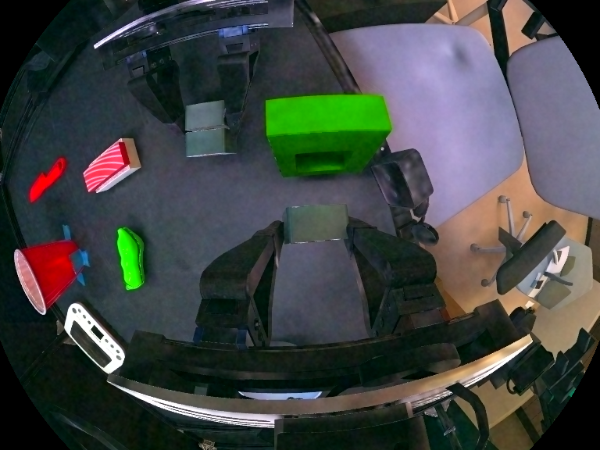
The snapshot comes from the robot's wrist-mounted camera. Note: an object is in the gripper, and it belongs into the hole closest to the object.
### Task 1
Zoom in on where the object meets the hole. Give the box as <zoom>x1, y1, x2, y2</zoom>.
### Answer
<zoom>250, 80, 440, 270</zoom>
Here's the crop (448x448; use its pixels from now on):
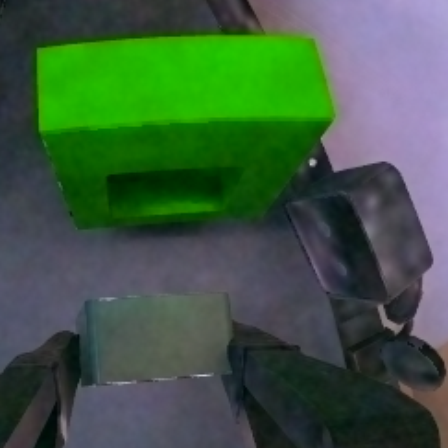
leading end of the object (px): (145, 305)
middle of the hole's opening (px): (171, 194)
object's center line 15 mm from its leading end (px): (150, 359)
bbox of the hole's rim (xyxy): [103, 166, 246, 218]
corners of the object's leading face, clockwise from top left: (85, 298), (231, 289), (190, 311), (74, 319)
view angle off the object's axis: 82°
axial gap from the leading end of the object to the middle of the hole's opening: 3.35 cm
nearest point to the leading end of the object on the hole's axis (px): (183, 304)
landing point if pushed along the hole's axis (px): (135, 194)
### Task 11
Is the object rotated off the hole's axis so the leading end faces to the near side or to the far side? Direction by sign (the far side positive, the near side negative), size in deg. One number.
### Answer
0
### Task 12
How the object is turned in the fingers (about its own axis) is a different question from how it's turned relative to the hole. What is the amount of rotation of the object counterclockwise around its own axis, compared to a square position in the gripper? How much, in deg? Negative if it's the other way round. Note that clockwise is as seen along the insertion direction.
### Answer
-10
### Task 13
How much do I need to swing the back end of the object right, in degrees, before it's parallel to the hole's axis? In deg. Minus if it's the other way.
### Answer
-1
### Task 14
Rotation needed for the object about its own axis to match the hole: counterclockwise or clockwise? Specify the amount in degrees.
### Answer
counterclockwise, 11°
